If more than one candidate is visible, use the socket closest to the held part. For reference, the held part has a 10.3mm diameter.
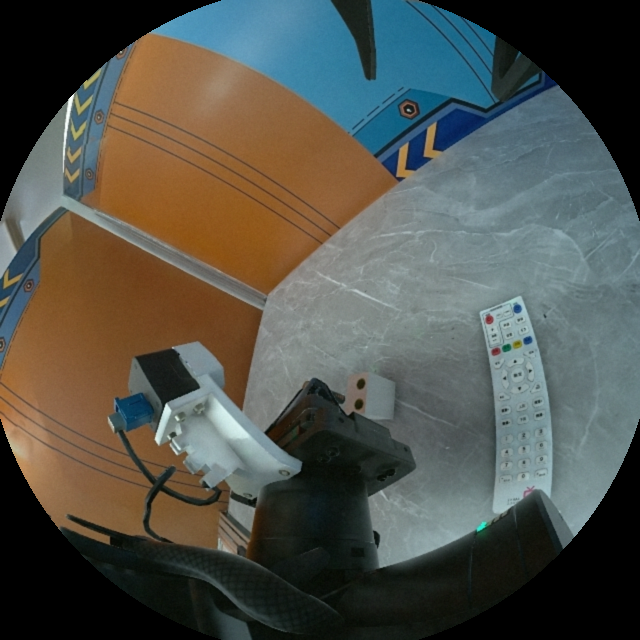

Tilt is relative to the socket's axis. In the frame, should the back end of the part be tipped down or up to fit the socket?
down
